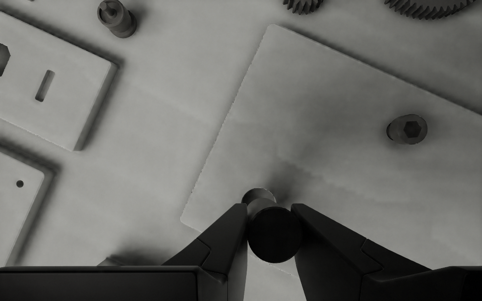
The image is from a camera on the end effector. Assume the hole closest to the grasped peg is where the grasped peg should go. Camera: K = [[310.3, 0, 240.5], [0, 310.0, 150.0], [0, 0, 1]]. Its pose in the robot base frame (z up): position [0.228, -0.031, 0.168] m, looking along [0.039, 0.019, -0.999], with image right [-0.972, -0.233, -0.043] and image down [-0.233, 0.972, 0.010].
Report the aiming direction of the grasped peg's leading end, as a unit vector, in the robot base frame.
[0.02, 0.12, -0.99]

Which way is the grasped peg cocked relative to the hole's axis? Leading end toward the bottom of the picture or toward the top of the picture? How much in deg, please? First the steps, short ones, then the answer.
Leading end at [262, 215]
30 mm back along its center line: [268, 225]
If it were straight, that would be at [264, 234]
The difference has a component of 9.4 px toward the top of the picture
At about 2.87 px/mm, that's 9.4 / 2.87 = 3.3 mm
Its rear end leans asin(3.3 / 30) = 6° that way, so its leading end points toward the bottom of the picture
Final answer: 6° down

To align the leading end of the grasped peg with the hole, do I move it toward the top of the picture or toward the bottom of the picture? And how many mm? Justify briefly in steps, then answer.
Leading end at [262, 215], hole at [258, 205]
Gap along the axis ≈ 10.2 mm
Pushed straight in, it lands at [262, 211]
Its miss has a component of 5.6 px toward the bottom of the picture
Scale that way ≈ 2.09 px/mm
Offset = 5.6 / 2.09 = 2.7 mm
Final answer: 2.7 mm up

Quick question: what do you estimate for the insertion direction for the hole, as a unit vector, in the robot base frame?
[0.00, 0.00, -1.00]

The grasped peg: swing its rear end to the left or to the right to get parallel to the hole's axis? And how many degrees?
3° left

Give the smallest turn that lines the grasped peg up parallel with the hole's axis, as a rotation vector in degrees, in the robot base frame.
[-7, 1, 0]

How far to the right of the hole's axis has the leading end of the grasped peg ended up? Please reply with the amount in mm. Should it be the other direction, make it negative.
1.6

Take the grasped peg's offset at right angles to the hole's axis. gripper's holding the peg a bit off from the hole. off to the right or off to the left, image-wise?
to the right

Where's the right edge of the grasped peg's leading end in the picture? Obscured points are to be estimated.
[280, 216]

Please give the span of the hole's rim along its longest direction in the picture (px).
35

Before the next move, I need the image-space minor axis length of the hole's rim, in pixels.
35

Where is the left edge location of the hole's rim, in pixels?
[240, 205]

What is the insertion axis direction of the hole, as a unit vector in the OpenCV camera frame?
[0.04, -0.01, 1.00]
